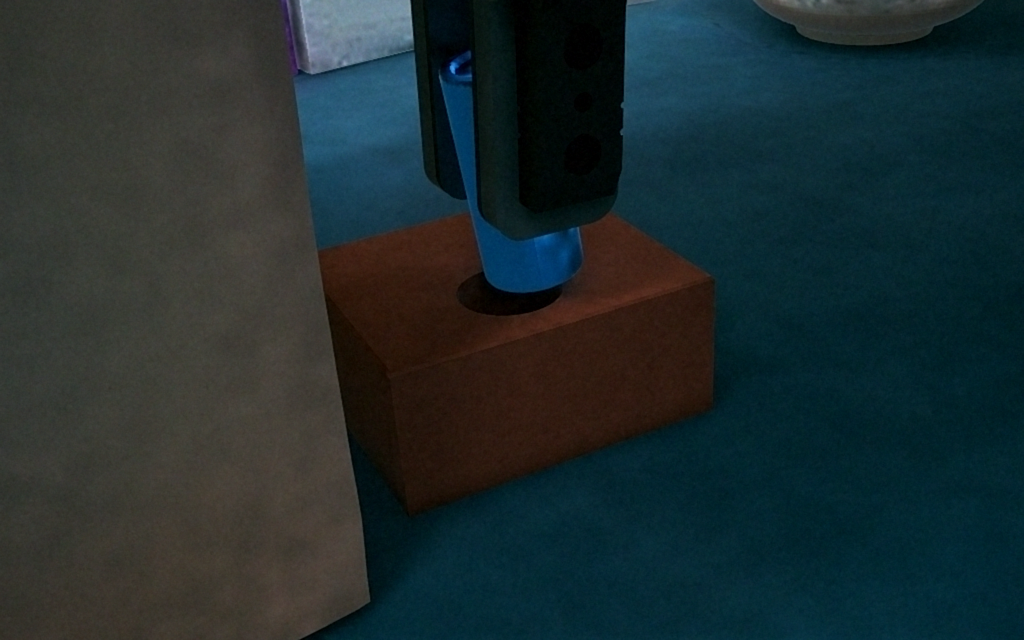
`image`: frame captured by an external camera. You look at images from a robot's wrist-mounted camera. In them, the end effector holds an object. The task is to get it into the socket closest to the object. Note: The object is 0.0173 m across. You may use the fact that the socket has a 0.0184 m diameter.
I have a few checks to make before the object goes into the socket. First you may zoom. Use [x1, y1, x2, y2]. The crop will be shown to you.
[400, 140, 680, 420]
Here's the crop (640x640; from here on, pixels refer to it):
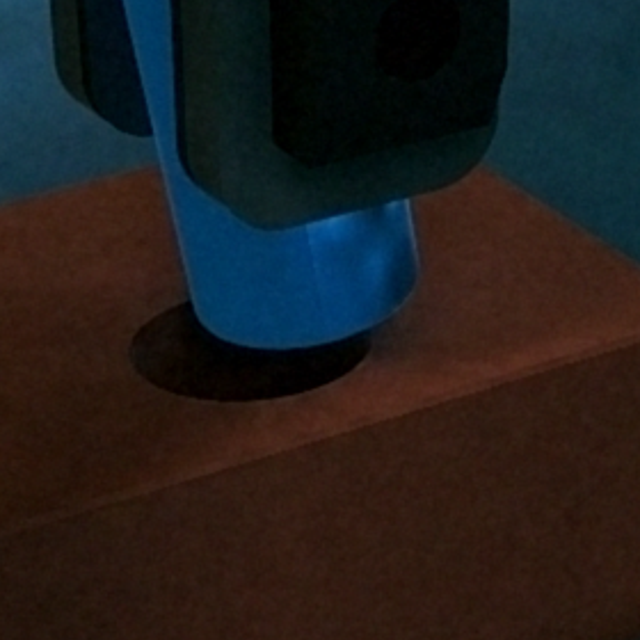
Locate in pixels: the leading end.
(307, 289)
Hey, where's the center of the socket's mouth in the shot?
(250, 342)
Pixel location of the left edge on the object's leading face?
(195, 309)
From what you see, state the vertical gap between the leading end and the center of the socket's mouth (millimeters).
3 mm
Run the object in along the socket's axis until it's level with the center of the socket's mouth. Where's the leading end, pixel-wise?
(309, 321)
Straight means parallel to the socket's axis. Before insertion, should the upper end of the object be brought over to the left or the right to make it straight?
right
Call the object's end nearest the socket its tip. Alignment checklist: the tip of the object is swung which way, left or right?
right
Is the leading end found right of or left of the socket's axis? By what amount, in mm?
Right, 5 mm
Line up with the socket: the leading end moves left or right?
Left
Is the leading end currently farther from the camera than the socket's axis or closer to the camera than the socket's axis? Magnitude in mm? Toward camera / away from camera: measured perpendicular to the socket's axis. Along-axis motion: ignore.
Farther, 3 mm
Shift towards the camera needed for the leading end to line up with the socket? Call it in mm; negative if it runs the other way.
3
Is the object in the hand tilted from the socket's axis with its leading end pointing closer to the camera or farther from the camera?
Farther
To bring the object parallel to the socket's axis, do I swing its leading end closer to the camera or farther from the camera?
Closer
